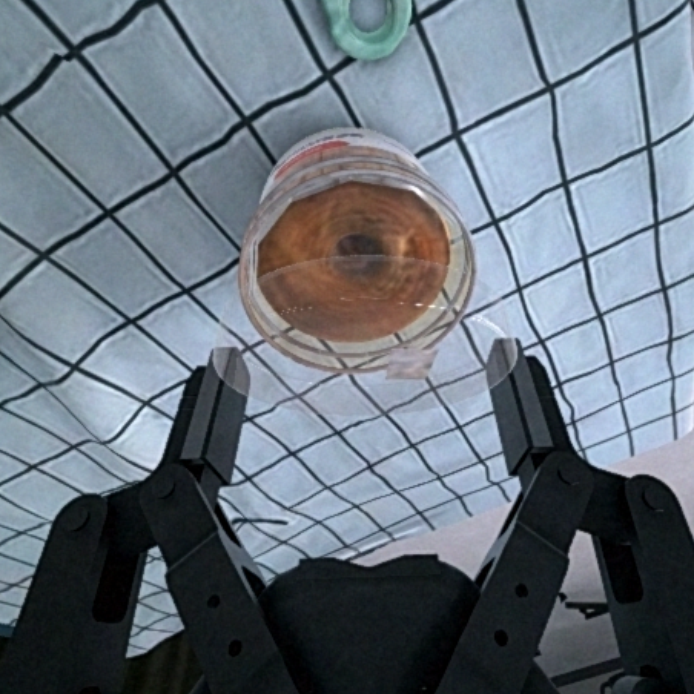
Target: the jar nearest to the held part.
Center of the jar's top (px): [361, 289]

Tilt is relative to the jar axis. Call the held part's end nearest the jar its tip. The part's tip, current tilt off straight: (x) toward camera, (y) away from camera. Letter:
x

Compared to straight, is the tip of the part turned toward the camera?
Yes
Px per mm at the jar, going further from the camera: 2.4
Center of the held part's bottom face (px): [366, 340]
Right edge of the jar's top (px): [478, 271]
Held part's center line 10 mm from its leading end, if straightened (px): [369, 362]
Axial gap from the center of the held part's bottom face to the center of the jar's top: 23 mm
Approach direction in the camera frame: [-0.12, -0.58, 0.81]
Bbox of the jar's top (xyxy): [237, 169, 478, 375]

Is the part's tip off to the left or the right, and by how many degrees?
The right, 7°

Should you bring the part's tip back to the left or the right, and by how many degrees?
The left, 7°
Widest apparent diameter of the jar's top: 241 px
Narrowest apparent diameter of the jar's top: 203 px

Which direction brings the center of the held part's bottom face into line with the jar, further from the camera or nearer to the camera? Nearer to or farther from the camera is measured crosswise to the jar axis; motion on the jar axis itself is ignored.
Nearer

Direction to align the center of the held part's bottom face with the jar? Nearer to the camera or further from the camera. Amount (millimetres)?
4 mm nearer
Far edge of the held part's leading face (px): [380, 386]
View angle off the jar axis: 33°
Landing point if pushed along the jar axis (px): [360, 298]
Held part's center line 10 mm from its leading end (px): [366, 370]
